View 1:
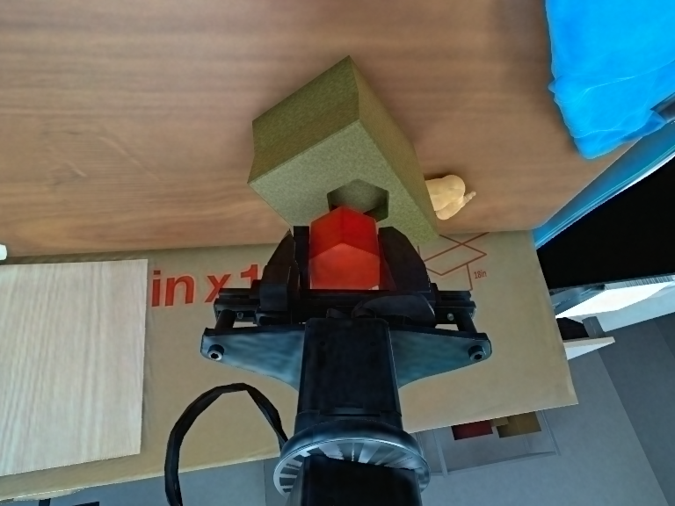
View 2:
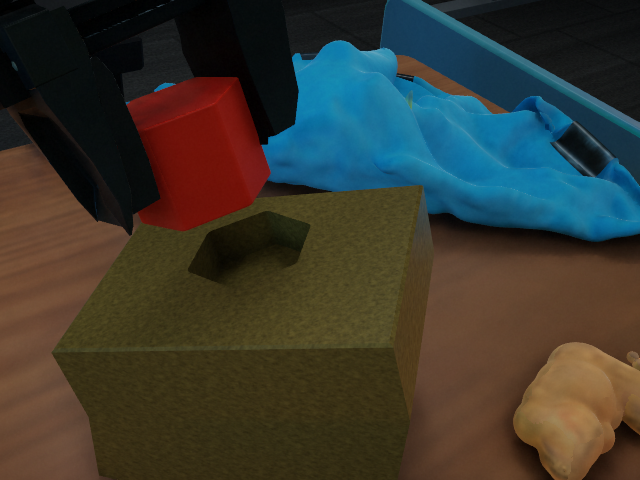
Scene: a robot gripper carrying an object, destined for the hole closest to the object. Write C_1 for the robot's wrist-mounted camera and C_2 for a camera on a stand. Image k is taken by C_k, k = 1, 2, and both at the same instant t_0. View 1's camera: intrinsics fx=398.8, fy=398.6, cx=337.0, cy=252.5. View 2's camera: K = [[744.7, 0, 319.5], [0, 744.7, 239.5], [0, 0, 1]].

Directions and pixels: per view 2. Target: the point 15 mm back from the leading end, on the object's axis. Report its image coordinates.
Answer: x=186, y=145
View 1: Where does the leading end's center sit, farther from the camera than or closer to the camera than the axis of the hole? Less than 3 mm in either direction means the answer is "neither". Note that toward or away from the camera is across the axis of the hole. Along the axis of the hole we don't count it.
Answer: neither
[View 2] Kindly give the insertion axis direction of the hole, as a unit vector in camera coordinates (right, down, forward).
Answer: [0.22, 0.81, 0.55]
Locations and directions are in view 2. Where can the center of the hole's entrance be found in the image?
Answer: x=249, y=247
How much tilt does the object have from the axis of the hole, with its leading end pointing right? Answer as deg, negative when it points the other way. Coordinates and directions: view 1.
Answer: -1
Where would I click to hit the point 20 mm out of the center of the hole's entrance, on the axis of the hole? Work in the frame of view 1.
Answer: x=358, y=233
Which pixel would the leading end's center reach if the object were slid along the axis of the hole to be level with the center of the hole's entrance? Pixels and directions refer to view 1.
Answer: x=344, y=206
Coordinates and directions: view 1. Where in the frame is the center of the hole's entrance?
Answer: x=358, y=205
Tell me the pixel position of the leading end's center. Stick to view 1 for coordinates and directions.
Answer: x=343, y=234
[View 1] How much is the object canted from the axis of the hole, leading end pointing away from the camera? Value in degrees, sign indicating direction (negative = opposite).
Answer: 6
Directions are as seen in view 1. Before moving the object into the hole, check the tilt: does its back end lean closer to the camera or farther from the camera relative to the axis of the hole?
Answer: closer
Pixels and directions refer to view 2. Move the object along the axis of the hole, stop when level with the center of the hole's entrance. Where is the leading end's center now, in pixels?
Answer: x=230, y=261
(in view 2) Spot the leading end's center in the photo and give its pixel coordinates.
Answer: x=207, y=198
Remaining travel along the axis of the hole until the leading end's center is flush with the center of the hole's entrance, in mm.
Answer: 20.6 mm
